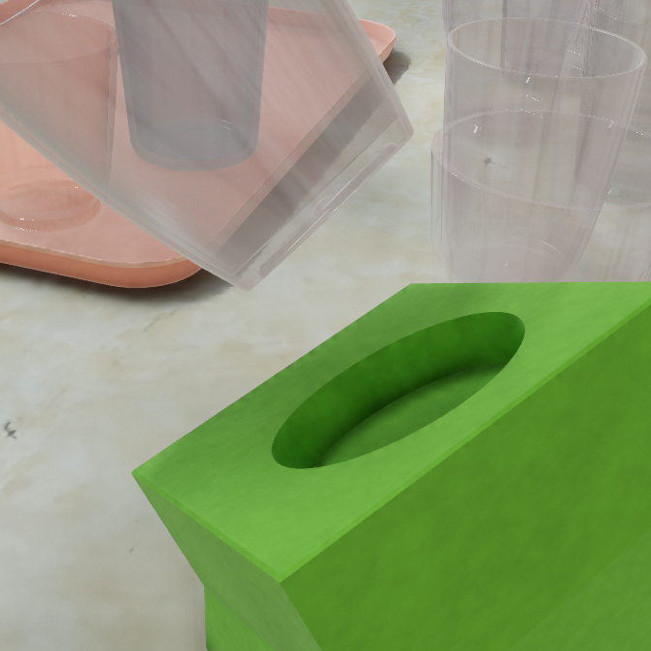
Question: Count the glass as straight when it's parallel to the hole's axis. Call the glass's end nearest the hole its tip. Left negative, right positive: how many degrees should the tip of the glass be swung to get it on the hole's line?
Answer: -15°
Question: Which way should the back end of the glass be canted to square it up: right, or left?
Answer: It should be canted right.
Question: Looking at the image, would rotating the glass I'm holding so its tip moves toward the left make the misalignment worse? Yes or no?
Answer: No
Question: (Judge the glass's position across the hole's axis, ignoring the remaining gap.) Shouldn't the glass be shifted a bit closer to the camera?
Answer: Yes
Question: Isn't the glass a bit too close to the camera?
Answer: No
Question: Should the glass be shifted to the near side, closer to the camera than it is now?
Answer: Yes
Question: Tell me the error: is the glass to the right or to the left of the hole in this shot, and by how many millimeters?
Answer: To the right, 5.2 millimeters
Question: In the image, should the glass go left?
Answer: Yes
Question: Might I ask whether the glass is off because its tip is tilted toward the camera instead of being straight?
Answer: Yes
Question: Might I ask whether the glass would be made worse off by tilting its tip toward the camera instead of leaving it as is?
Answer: Yes
